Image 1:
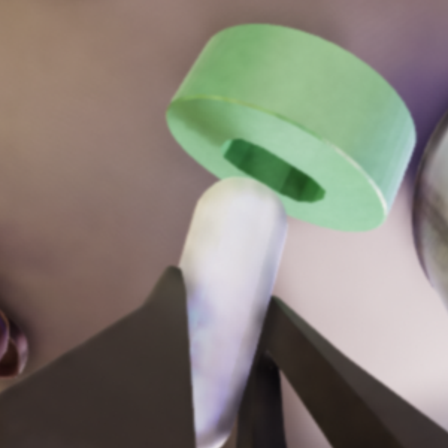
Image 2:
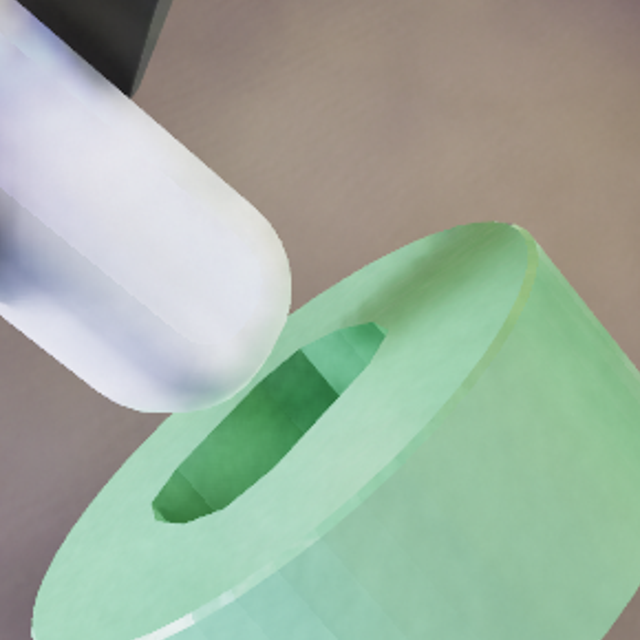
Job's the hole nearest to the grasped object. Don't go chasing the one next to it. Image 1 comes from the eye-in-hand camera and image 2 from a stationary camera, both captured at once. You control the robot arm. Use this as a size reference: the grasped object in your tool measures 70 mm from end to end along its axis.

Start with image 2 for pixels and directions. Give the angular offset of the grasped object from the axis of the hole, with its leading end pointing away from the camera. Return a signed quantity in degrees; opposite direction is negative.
7

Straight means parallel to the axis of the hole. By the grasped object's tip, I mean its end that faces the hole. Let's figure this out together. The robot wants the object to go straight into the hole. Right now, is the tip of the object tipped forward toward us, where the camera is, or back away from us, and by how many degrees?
Back away from us, 7 degrees.

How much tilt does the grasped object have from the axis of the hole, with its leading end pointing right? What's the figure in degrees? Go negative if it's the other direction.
10

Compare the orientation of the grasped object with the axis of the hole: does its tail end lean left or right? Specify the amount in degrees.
10° left

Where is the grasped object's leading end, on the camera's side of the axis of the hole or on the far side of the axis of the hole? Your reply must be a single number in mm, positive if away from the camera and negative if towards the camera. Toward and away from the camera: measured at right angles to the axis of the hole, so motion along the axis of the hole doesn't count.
2.4

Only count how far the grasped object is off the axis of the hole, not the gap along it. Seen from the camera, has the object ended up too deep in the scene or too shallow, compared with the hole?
Too deep
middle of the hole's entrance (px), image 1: (271, 172)
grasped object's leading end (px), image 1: (250, 182)
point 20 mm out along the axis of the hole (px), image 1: (236, 241)
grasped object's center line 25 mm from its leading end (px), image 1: (225, 278)
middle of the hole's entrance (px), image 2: (266, 419)
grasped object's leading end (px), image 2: (252, 361)
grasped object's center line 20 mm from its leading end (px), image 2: (100, 236)
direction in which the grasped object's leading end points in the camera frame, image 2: [0.75, 0.62, 0.24]
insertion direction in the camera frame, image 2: [0.64, 0.76, 0.12]
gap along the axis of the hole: 4.8 mm
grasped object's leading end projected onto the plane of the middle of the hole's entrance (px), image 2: (282, 396)
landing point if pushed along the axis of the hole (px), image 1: (259, 166)

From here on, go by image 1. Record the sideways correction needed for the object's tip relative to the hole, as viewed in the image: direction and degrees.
Right, 12°

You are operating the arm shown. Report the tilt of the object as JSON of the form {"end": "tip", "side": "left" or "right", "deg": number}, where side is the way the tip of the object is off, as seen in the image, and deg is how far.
{"end": "tip", "side": "left", "deg": 12}
